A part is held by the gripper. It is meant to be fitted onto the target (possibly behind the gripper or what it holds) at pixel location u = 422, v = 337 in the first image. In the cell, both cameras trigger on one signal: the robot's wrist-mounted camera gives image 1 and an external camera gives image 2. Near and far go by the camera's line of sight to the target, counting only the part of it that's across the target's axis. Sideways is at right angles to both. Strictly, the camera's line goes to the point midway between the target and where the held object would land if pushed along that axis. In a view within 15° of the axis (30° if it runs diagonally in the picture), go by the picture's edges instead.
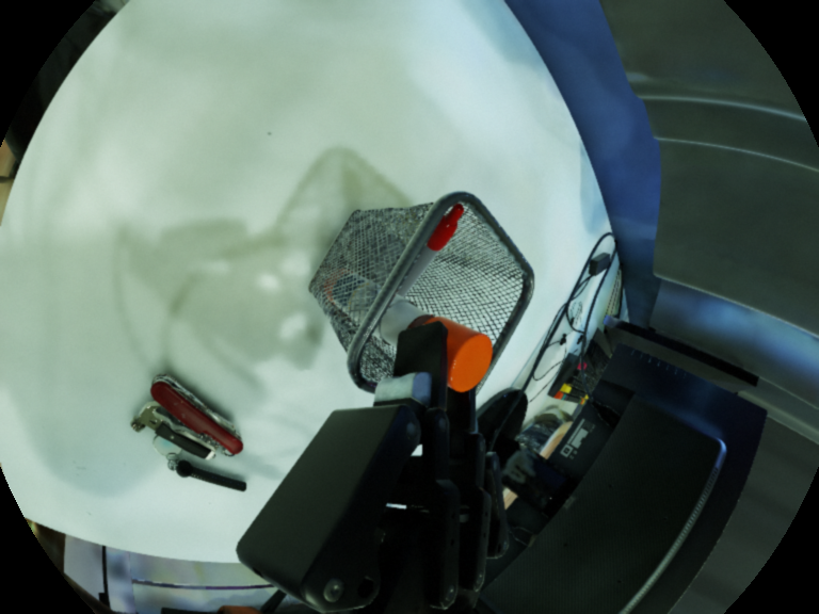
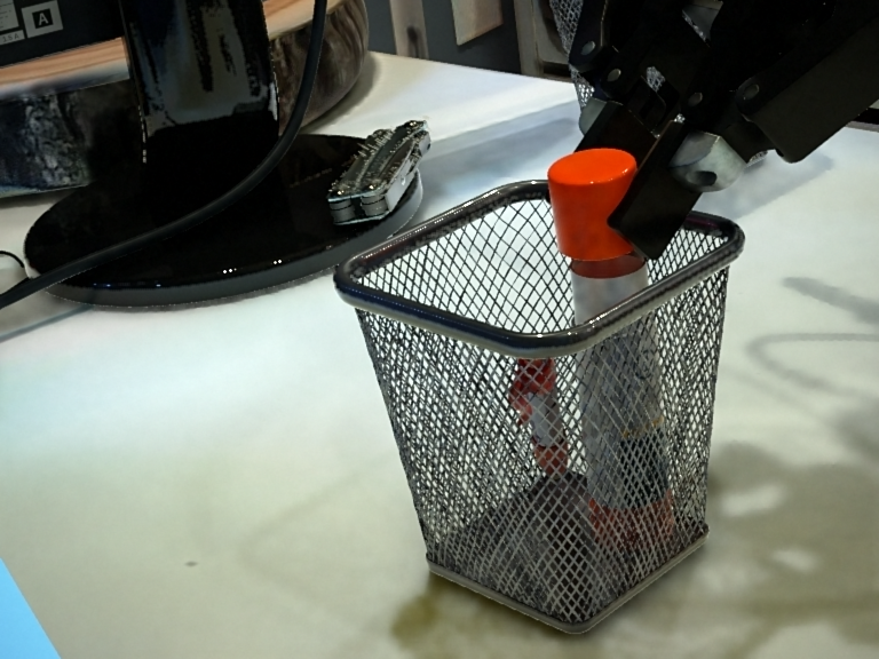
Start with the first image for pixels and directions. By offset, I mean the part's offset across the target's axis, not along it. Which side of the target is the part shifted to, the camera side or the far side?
The far side, 1.5 mm.
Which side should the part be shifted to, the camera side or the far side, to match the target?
The camera side, 1.5 mm.
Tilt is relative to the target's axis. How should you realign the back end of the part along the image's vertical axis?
Tilt it down
